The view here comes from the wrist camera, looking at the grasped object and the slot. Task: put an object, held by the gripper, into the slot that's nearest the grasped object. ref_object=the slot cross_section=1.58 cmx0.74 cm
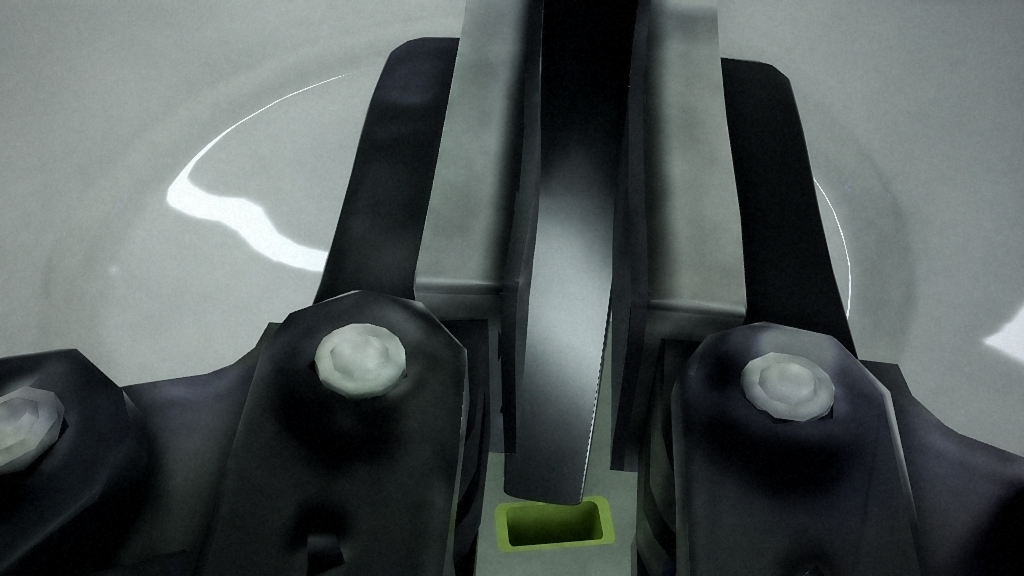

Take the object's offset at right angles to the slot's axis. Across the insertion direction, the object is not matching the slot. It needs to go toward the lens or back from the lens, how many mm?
Back from the lens, 9.5 mm.
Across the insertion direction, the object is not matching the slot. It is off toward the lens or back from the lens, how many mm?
Toward the lens, 9.5 mm.
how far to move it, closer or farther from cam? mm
farther, 9.5 mm
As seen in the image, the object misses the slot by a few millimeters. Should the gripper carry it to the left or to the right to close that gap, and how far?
To the right, 2.0 mm
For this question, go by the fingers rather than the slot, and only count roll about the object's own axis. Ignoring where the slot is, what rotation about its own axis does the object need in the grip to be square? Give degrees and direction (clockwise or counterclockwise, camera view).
4.5° counterclockwise
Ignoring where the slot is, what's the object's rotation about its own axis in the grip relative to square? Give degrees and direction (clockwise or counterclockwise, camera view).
4.5° clockwise
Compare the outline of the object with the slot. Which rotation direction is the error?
Clockwise
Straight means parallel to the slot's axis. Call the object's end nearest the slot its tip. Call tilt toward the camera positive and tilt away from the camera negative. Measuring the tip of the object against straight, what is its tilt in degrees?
+4.1°
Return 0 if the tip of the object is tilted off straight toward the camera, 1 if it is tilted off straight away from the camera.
0
